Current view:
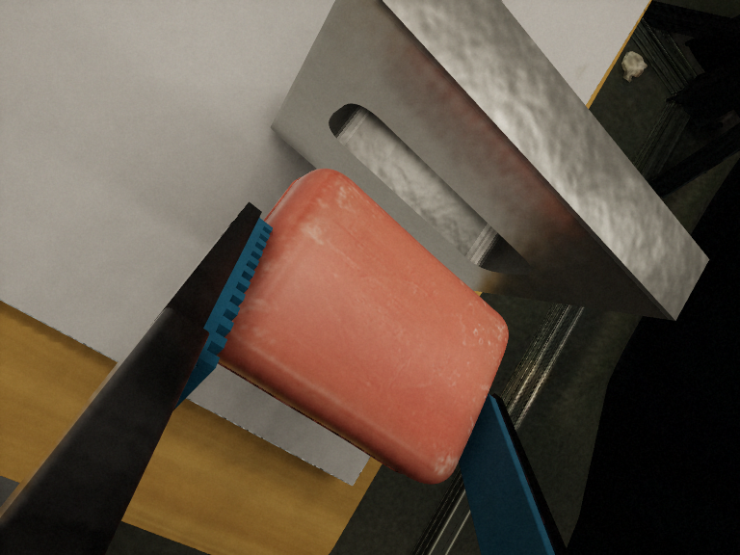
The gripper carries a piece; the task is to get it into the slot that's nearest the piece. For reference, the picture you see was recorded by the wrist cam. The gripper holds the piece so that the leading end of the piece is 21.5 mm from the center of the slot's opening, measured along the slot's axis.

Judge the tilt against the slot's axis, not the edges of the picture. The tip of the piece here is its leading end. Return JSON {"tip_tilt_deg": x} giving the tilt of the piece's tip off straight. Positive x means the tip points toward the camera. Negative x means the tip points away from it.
{"tip_tilt_deg": -12}

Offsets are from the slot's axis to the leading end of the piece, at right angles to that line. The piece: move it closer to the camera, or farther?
Farther

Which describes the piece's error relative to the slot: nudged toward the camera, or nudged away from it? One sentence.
It's nudged toward the camera.

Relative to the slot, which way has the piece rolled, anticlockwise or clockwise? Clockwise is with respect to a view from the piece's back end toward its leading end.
Clockwise

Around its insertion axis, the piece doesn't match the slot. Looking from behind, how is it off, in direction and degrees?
Clockwise by 2°

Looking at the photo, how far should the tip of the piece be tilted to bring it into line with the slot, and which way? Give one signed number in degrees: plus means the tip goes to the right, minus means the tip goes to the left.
5°

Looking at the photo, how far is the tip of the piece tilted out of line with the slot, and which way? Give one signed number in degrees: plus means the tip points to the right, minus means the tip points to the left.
-5°

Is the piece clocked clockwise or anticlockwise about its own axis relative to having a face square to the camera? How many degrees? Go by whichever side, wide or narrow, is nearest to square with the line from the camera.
26° clockwise

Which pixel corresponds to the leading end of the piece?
[410, 252]

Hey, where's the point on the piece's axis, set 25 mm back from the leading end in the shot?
[371, 323]

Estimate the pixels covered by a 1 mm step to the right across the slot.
3.0

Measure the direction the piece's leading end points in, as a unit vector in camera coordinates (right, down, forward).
[0.47, -0.80, 0.37]

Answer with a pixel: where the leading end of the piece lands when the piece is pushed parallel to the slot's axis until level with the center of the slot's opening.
[449, 197]

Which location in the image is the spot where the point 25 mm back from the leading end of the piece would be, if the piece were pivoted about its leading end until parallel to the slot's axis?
[362, 321]
